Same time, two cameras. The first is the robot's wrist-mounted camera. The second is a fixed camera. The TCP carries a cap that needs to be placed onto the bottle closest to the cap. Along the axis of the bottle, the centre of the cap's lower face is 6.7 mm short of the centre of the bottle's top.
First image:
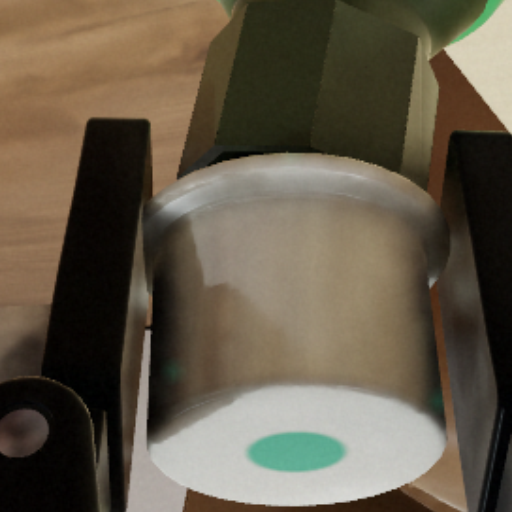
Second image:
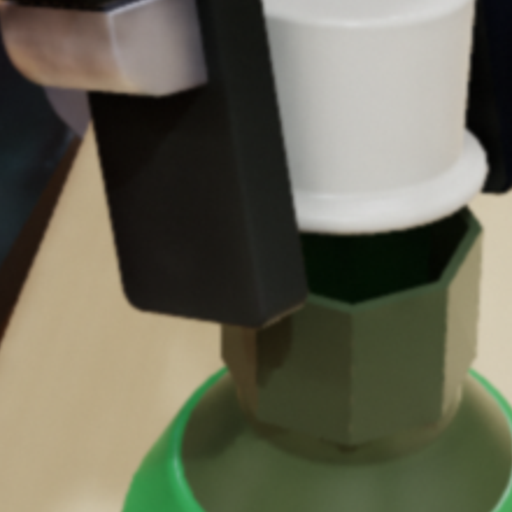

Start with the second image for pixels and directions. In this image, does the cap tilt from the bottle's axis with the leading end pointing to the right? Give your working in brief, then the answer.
Leading end at (324, 165)
10 mm back along its center line: (330, 83)
If it were straight, that would be at (325, 93)
The difference has a component of 4.5 px to the right
At about 9.17 px/mm, that's 4.5 / 9.17 = 0.5 mm
Its rear end leans asin(0.5 / 10) = 3° that way, so its leading end points to the left
Answer: No
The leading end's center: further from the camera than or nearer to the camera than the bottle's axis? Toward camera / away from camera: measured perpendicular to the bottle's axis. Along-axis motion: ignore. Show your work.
The second image: leading end at (324, 165), bottle at (351, 227)
The first image: leading end at (288, 241), bottle at (297, 203)
Let g be the gap along the axis, d the offset away from the second image's camera, and s the offset to the right in the second image
s ≈ -3.1 mm
In the second image it looks 6.8 mm out along the axis: 0.77 g + 0.63 d = 6.8
In the first image it looks 4.3 mm out along the axis: 0.91 g - 0.3 d + 0.31 s = 4.3
Solving: g = 6.7 mm, d = 2.7 mm
Answer: Further
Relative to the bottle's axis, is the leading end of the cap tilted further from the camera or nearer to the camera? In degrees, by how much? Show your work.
If it were straight, the cap would be seen about 52° from end-on
It's seen about 66° from end-on
Its rear end leans 66 - 52 = 14° further from the camera, so its leading end points nearer to the camera
Answer: 14° nearer
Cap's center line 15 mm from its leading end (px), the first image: (293, 370)
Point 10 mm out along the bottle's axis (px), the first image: (282, 284)
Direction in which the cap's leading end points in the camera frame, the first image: [0.00, -0.72, 0.70]
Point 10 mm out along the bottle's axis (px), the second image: (352, 157)
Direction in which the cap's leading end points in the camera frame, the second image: [-0.10, 0.92, 0.38]
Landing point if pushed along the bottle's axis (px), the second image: (323, 212)
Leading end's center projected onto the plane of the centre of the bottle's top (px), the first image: (298, 188)
